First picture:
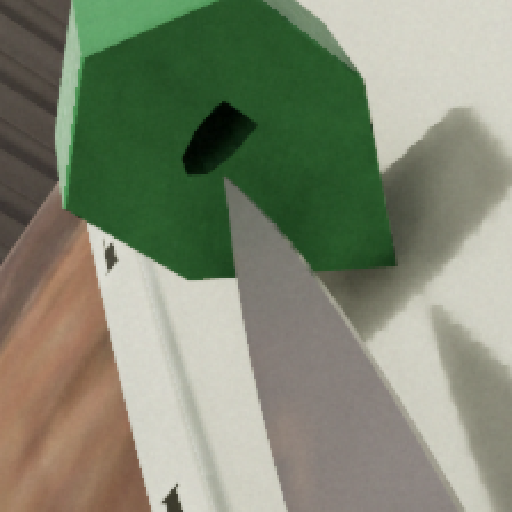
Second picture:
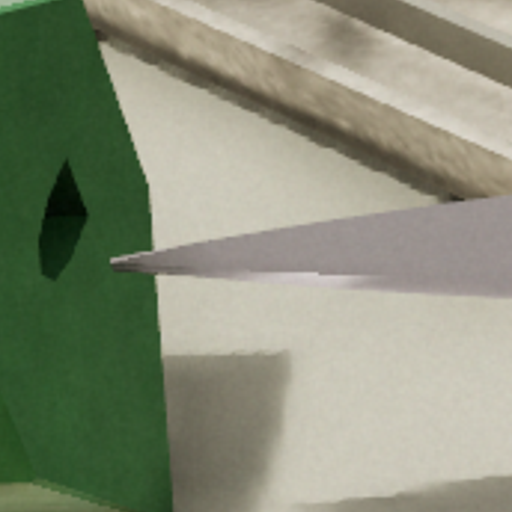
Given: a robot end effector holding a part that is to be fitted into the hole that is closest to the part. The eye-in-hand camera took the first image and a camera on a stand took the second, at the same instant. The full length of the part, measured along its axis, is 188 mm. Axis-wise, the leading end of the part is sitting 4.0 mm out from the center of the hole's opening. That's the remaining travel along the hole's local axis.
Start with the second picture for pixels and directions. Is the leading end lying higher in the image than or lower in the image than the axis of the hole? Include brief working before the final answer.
Leading end at (112, 266), hole at (59, 229)
Gap along the axis ≈ 4.0 mm
Pushed straight in, it lands at (64, 268)
Its miss has a component of 38.8 px toward the bottom of the picture
Scale that way ≈ 12.78 px/mm
Offset = 38.8 / 12.78 = 3.0 mm
Final answer: Lower

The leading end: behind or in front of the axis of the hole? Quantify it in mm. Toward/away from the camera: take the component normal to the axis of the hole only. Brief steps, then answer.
The second picture: leading end at (112, 266), hole at (59, 229)
The first picture: leading end at (226, 178), hole at (213, 143)
Let g be the gap along the axis, d the offset away from the second picture's camera, and s the offset downward in the second picture
s ≈ 3.0 mm
In the second picture it looks 3.9 mm out along the axis: 0.92 g + 0.39 d = 3.9
In the first picture it looks 0.0 mm across the axis (right is positive): 0.99 d - 0.14 s = 0.0
Solving: g = 4.1 mm, d = 0.4 mm
Final answer: Behind, 0.4 mm

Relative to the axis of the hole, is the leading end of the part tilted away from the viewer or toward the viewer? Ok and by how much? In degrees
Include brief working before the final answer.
Leading end at (112, 266)
30 mm back along its center line: (486, 251)
If it were straight, that would be at (486, 250)
The difference has a component of 0.2 px toward the viewer
At about 3.18 px/mm, that's 0.2 / 3.18 = 0.1 mm
Its back end leans asin(0.1 / 30) = 0° that way
Final answer: 0 degrees
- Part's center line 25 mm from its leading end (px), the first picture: (270, 292)
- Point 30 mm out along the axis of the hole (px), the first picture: (263, 274)
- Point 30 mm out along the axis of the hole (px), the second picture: (431, 212)
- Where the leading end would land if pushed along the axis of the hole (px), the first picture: (221, 163)
